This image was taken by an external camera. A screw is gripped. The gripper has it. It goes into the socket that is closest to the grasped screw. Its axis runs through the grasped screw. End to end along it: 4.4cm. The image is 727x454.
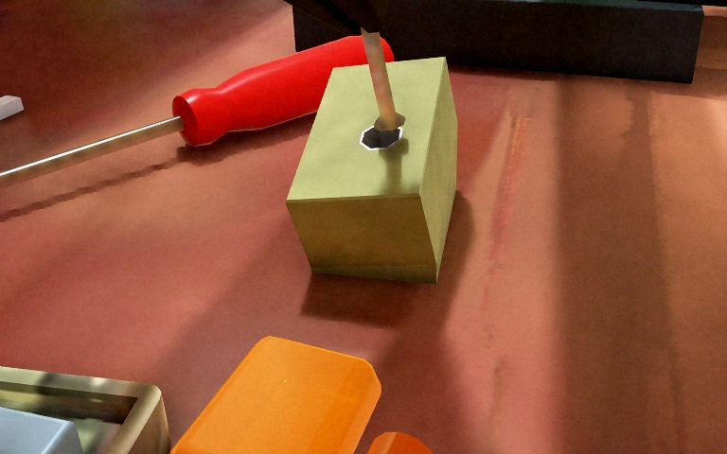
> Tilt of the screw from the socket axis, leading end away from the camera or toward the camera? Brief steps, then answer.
If it were straight, the screw would be seen about 54° from end-on
It's seen about 67° from end-on
Its rear end leans 67 - 54 = 13° away from the camera, so its leading end points toward the camera
Answer: toward

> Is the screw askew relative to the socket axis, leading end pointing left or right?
left

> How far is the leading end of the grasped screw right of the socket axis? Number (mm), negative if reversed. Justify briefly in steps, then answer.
Leading end at [390, 127], socket at [381, 136]
Gap along the axis ≈ 3.4 mm
Pushed straight in, it lands at [393, 138]
Its miss has a component of 11.4 px right
Scale that way ≈ 4.03 px/mm
Offset = 11.4 / 4.03 = 2.8 mm
Answer: +2.8

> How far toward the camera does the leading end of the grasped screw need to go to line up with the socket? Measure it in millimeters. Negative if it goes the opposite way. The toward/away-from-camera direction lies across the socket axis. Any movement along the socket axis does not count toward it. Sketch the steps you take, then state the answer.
Leading end at [390, 127], socket at [381, 136]
Gap along the axis ≈ 3.4 mm
Pushed straight in, it lands at [393, 138]
Its miss has a component of 5.1 px toward the camera
Scale that way ≈ 2.38 px/mm
Offset = 5.1 / 2.38 = 2.1 mm
Answer: -2.1

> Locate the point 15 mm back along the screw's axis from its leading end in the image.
[378, 69]

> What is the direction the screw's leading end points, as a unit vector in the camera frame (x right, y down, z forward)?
[0.21, 0.85, 0.49]

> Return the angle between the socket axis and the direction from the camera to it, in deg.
54°

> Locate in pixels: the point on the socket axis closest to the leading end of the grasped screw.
[378, 125]

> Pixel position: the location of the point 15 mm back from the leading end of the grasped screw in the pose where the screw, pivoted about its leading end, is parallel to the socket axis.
[377, 76]

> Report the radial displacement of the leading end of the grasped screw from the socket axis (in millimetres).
3.6 mm
